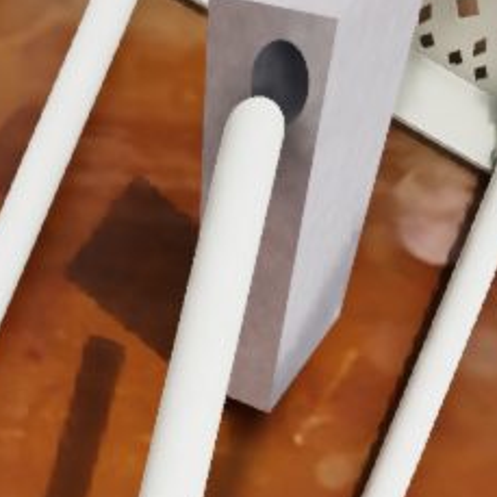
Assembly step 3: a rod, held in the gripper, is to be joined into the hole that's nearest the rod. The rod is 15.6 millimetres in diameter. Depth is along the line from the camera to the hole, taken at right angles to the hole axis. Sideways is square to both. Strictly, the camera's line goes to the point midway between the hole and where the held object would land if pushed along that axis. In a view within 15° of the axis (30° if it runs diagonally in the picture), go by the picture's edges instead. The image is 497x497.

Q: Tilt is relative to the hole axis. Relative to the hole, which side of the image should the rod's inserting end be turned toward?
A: Right
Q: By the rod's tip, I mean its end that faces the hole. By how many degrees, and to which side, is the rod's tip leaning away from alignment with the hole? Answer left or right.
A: 20 degrees, left
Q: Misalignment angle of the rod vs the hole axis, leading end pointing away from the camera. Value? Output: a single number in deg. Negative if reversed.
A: 11
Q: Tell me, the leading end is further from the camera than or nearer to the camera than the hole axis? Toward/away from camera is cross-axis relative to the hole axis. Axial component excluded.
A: further
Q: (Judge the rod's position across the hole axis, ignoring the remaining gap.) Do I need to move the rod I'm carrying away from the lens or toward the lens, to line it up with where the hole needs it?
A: I need to move it toward the lens.
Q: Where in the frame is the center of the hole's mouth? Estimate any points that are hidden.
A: (279, 85)
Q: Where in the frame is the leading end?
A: (253, 133)
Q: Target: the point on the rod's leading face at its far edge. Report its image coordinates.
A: (234, 161)
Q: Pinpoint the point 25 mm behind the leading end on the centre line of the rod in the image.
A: (234, 215)
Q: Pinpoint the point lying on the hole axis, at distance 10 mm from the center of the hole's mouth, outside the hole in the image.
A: (257, 114)
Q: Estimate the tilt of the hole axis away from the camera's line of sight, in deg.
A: 39
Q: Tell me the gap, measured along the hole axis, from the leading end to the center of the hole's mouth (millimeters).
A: 9.3
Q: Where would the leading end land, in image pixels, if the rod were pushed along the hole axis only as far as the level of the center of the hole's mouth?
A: (273, 107)
